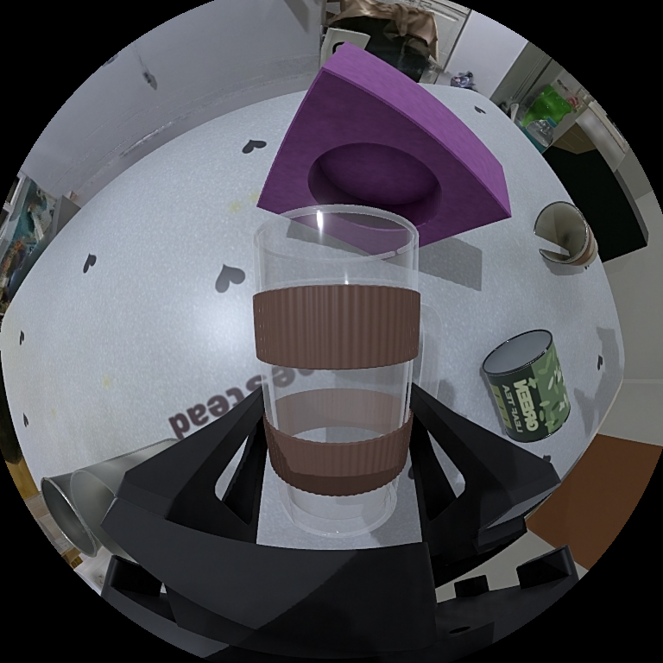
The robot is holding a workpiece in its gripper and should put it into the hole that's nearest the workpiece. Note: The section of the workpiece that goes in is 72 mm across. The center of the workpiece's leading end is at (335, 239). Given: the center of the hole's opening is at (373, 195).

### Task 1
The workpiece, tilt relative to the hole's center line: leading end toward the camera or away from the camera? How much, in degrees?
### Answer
9 deg toward
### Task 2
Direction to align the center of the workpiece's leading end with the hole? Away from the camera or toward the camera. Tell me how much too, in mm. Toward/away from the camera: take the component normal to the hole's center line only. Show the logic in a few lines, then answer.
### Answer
Leading end at (335, 239), hole at (373, 195)
Gap along the axis ≈ 42.7 mm
Pushed straight in, it lands at (353, 172)
Its miss has a component of 17.0 px toward the camera
Scale that way ≈ 1.16 px/mm
Offset = 17.0 / 1.16 = 14.7 mm
So: 14.7 mm away
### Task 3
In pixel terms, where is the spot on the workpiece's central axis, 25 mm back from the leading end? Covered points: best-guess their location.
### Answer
(336, 295)
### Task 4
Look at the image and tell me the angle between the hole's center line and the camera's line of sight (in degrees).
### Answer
50
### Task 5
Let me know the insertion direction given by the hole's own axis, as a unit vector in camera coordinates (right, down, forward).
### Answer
[0.23, -0.97, 0.11]
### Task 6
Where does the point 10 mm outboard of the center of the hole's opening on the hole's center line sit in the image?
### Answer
(371, 208)
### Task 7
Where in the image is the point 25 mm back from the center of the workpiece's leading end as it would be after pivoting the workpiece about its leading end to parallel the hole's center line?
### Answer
(322, 292)
